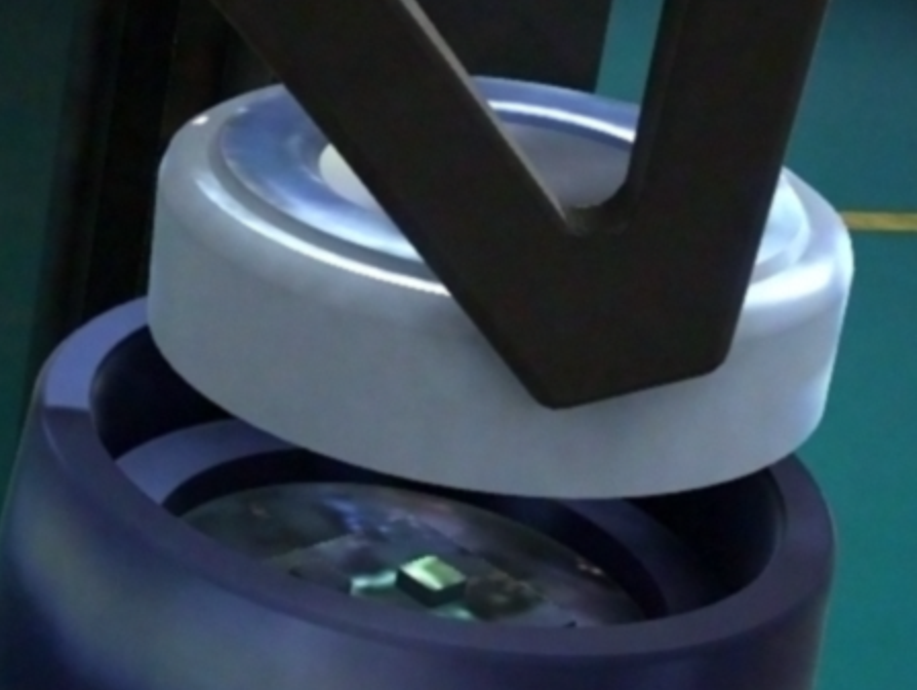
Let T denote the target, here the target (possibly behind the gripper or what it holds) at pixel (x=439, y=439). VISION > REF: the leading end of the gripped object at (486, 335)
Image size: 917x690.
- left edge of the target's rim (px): (99, 364)
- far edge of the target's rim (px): (469, 311)
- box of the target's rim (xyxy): [96, 294, 785, 621]
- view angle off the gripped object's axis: 67 degrees
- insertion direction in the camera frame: [-0.18, 0.90, 0.39]
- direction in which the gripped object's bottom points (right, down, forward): [-0.11, 0.91, 0.41]
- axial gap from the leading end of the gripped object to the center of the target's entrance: 9.5 mm
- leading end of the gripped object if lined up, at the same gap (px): (460, 343)
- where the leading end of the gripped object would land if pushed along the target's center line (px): (465, 430)

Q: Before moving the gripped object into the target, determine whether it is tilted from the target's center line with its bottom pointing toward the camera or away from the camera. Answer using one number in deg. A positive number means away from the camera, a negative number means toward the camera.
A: 1

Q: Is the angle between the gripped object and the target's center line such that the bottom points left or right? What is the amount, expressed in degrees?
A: right, 4 degrees

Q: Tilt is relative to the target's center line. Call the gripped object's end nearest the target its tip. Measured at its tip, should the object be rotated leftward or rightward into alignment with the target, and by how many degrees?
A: Leftward, 4°

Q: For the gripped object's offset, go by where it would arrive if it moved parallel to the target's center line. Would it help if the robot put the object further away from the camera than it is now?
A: No
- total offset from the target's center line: 3.7 mm
